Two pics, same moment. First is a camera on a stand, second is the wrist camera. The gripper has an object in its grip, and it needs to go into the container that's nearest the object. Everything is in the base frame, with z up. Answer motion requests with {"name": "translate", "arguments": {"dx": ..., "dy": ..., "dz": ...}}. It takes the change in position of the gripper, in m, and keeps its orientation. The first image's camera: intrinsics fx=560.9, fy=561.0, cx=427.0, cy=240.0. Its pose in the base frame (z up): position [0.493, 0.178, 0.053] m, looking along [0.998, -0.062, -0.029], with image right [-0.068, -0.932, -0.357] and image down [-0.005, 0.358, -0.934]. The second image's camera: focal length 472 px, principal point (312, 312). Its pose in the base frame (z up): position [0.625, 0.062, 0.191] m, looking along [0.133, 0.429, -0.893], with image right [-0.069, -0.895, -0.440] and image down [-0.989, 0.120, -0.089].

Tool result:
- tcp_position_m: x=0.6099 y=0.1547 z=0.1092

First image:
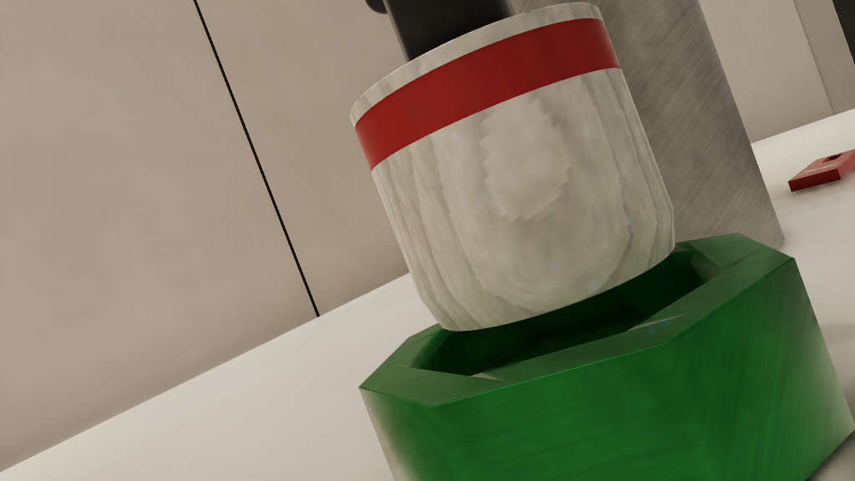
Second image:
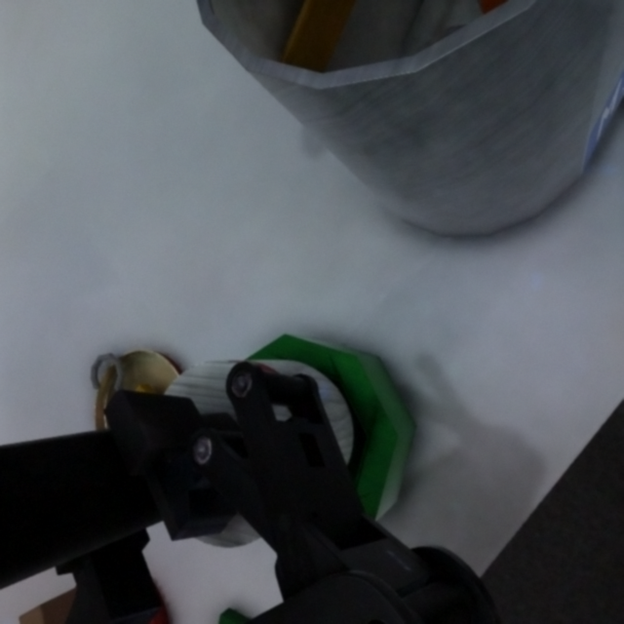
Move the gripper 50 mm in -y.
{"name": "translate", "arguments": {"dx": 0.0000, "dy": -0.0500, "dz": 0.0000}}

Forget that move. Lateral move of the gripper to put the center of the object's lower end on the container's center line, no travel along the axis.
{"name": "translate", "arguments": {"dx": -0.0041, "dy": 0.0023, "dz": 0.0000}}
